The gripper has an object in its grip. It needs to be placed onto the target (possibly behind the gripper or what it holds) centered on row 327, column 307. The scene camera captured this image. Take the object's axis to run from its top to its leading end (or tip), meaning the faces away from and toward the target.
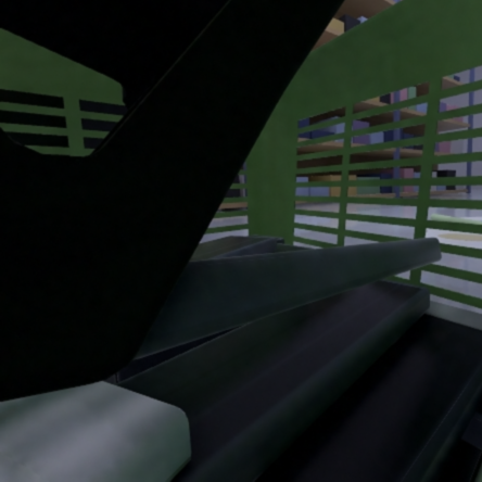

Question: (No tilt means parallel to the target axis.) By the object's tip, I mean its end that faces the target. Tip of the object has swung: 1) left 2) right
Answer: 2
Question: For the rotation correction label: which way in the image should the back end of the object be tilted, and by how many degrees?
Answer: Right, 5°
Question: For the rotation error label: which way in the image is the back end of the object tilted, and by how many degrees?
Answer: Left, 5°
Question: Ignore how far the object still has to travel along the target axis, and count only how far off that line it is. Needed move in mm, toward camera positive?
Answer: -5 mm
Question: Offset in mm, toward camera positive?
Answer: 5 mm
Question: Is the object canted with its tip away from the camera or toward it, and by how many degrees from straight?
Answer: Tip toward the camera, 14°
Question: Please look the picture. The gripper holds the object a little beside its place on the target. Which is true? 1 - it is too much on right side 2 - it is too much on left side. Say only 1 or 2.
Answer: 1
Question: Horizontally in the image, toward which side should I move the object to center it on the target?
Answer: The left.
